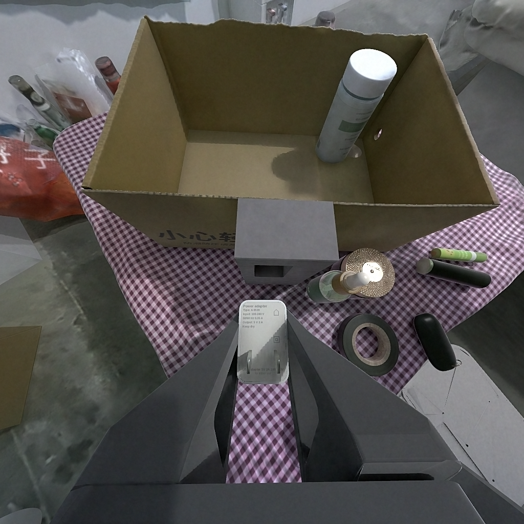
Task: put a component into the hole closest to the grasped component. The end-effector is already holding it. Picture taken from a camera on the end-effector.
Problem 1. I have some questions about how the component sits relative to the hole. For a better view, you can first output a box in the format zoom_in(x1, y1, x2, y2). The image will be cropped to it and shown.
zoom_in(160, 220, 380, 440)
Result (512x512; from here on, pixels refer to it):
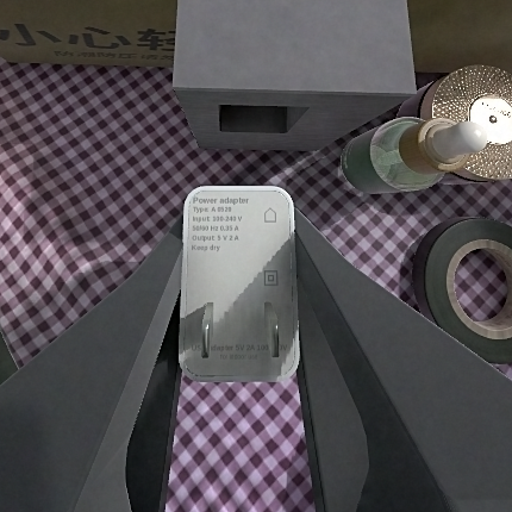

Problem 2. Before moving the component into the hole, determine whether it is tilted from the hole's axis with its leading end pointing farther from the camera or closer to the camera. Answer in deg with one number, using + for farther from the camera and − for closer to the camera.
1

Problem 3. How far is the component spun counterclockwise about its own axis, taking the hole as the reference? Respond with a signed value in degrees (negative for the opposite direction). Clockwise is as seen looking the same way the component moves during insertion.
1

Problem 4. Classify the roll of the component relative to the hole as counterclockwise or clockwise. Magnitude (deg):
1° counterclockwise

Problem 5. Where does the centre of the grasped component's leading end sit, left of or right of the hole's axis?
Left

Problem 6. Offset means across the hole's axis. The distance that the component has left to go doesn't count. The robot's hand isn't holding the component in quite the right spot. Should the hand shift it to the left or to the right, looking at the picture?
It should shift it to the right.

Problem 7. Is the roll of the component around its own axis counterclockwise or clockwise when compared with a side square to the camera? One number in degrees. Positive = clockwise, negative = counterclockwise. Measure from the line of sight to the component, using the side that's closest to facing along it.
1

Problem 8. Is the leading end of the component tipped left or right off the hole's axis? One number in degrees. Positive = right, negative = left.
-1

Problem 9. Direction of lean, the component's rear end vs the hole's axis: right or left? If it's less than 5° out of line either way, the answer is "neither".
neither

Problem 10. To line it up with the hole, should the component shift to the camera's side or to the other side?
the other side

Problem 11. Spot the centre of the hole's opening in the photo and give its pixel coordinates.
(257, 121)

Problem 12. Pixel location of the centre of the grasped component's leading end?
(237, 190)

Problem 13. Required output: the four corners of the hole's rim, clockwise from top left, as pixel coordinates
(218, 104), (310, 106), (286, 133), (219, 131)

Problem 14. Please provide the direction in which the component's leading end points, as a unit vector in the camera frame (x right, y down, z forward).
[0.00, -0.96, 0.28]

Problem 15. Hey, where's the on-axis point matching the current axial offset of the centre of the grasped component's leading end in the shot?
(257, 192)

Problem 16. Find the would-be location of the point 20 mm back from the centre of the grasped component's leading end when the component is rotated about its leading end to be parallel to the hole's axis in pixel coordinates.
(236, 263)

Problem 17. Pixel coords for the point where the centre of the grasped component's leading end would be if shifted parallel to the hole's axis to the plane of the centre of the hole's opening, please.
(239, 109)

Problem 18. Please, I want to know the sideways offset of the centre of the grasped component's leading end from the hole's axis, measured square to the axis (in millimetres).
19
